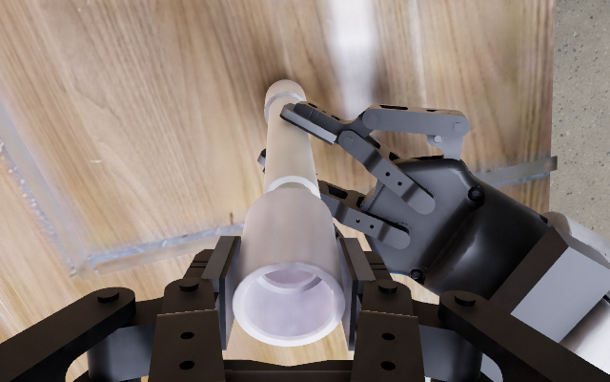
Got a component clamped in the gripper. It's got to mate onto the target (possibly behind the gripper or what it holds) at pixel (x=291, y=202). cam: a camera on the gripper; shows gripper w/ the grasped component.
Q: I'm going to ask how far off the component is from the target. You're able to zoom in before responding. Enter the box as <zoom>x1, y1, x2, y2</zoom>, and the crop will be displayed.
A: <zoom>150, 70, 390, 310</zoom>
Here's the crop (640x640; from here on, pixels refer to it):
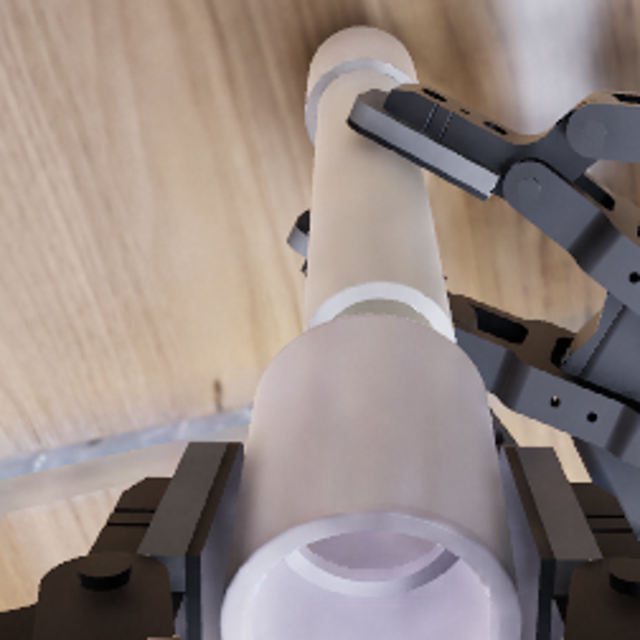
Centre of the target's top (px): (378, 353)
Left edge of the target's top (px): (300, 357)
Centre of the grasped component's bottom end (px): (371, 415)
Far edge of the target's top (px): (382, 421)
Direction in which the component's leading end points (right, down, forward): [-0.03, -0.48, 0.87]
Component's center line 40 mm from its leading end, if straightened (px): (378, 594)
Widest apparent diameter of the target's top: 155 px
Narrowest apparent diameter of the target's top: 136 px
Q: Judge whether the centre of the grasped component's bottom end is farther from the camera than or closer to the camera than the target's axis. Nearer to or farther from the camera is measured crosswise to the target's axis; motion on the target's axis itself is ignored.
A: Closer
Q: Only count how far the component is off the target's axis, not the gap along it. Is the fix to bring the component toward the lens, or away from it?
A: Away from the lens, 7.7 mm.
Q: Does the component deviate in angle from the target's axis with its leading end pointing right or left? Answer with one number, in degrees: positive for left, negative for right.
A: -1
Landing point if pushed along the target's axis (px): (367, 313)
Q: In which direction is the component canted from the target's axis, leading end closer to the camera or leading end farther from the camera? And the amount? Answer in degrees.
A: Closer, 3°
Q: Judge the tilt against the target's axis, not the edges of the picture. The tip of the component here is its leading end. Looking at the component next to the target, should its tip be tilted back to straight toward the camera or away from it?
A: Its tip should be tilted back away from the camera.
